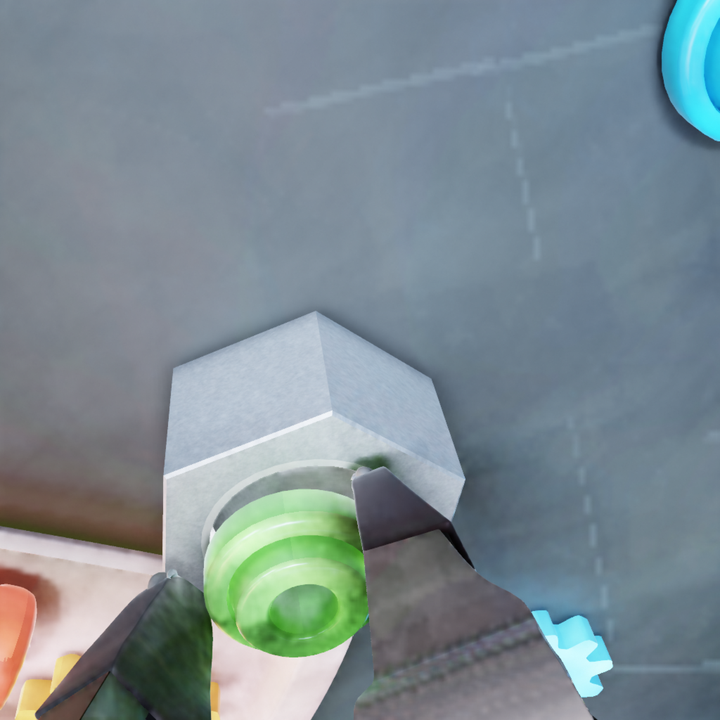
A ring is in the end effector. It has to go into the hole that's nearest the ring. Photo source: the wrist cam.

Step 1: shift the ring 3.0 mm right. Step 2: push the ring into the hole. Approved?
No. Swing the ring's rear end 3° left and 6° farther from the camera, pivoting on its leading end. Then make that move, and slide it straight in.
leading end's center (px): [296, 558]
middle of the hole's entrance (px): [310, 539]
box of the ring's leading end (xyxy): [204, 485, 387, 623]
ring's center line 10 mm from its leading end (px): [302, 599]
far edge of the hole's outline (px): [315, 600]
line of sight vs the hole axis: 50°
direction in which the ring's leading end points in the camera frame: [-0.18, -0.50, 0.85]
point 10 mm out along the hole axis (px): [315, 582]
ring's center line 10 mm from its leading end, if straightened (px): [300, 603]
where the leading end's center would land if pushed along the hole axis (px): [294, 540]
